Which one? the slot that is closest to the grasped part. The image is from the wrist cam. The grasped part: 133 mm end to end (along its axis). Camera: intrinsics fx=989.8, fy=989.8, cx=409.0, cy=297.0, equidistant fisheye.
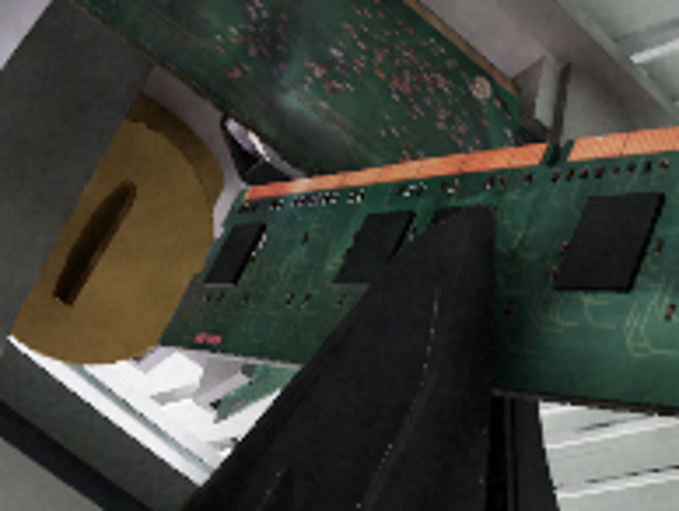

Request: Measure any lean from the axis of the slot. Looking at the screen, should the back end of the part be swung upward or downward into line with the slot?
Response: downward
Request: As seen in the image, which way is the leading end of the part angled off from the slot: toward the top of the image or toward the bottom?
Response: bottom
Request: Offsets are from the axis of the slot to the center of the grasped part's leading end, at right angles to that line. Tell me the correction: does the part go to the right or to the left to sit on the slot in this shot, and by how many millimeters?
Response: To the left, 3 millimeters
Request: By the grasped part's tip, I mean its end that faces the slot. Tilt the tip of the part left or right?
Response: Right
